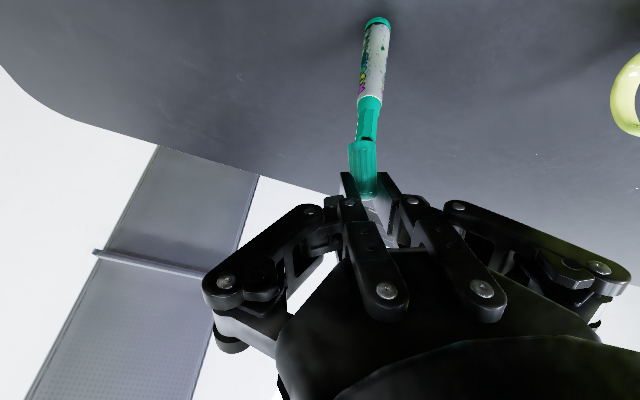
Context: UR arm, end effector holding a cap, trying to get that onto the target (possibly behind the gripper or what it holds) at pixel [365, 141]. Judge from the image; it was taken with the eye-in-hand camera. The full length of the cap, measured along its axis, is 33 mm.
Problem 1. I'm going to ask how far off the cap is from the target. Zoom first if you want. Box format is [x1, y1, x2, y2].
[320, 110, 430, 220]
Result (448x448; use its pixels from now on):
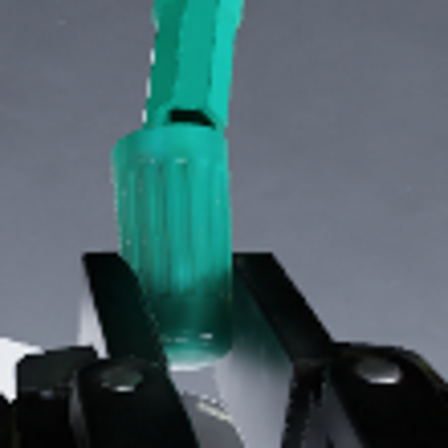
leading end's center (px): (168, 148)
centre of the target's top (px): (183, 129)
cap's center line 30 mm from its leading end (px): (180, 341)
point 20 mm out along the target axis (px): (171, 238)
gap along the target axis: 5 mm
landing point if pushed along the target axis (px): (171, 121)
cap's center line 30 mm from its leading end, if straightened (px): (148, 322)
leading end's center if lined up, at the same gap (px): (180, 156)

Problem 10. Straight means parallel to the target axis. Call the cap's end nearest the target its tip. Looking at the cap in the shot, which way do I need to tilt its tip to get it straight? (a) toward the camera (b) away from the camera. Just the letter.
b

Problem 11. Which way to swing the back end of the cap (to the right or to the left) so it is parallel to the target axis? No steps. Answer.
left

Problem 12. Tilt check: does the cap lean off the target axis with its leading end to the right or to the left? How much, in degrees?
left, 9°
